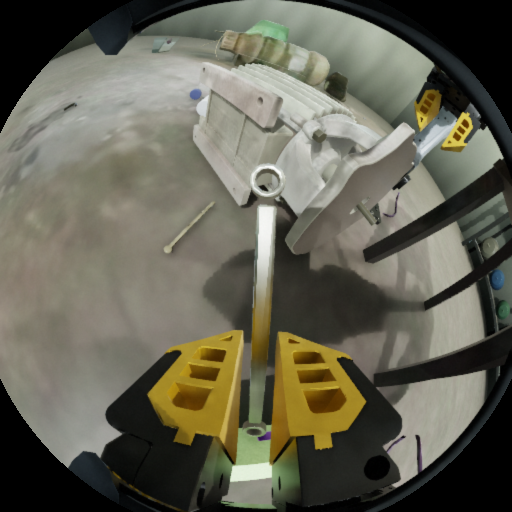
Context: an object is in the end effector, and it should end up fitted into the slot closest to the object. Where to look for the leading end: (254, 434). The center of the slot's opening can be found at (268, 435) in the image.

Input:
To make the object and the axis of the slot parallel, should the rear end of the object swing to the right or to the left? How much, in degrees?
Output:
0.5° right

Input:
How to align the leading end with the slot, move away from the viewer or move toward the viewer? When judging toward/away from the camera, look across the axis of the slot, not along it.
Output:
Away

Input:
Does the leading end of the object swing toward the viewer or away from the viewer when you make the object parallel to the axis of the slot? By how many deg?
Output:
0.3° away
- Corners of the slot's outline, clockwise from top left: (257, 433), (278, 430), (281, 437), (258, 440)
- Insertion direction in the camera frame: [-0.05, 0.99, 0.13]
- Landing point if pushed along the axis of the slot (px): (253, 440)
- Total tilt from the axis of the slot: 0.6°
